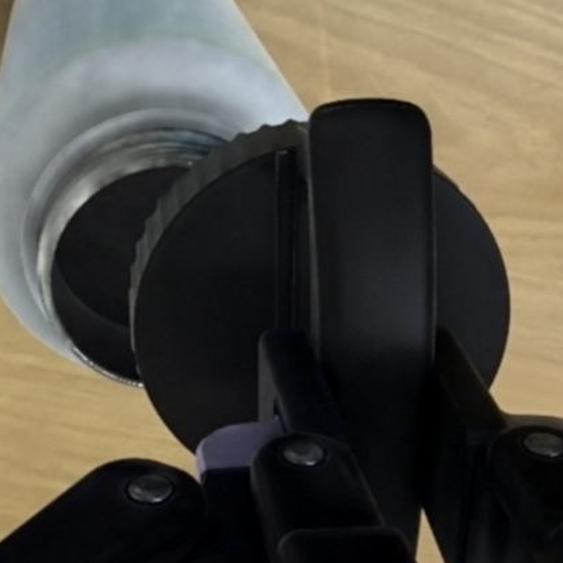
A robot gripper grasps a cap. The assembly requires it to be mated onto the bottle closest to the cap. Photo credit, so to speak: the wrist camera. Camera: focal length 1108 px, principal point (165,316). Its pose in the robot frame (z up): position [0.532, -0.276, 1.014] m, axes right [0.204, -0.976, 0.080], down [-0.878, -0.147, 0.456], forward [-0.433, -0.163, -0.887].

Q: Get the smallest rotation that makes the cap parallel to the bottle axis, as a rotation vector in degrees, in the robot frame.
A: [4, -6, 0]
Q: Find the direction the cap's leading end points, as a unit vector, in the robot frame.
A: [-0.10, -0.07, -0.99]
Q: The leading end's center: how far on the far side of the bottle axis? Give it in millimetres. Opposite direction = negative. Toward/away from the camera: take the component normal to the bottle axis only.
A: -3
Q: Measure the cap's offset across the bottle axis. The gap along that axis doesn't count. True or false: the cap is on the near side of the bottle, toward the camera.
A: True
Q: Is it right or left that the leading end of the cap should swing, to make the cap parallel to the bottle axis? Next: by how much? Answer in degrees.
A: Left, 1°
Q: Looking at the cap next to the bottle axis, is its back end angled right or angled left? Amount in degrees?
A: Left, 1°
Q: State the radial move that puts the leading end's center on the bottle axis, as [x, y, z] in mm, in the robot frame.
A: [-15.4, 21.6, 0.0]
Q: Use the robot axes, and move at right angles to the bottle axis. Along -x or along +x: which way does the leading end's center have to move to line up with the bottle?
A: -x
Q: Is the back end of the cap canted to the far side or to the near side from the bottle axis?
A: Near side
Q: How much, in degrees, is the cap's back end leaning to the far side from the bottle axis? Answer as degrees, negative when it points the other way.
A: -7
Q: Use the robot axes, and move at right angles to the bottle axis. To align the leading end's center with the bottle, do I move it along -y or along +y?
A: +y
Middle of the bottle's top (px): (170,282)
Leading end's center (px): (305,291)
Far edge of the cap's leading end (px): (347,440)
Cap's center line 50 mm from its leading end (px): (354,398)
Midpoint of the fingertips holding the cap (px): (352,383)
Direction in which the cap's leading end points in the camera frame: [-0.03, -0.35, 0.94]
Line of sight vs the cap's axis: 21°
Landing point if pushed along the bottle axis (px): (280,234)
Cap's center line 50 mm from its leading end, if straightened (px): (366,430)
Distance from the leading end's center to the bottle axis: 26 mm
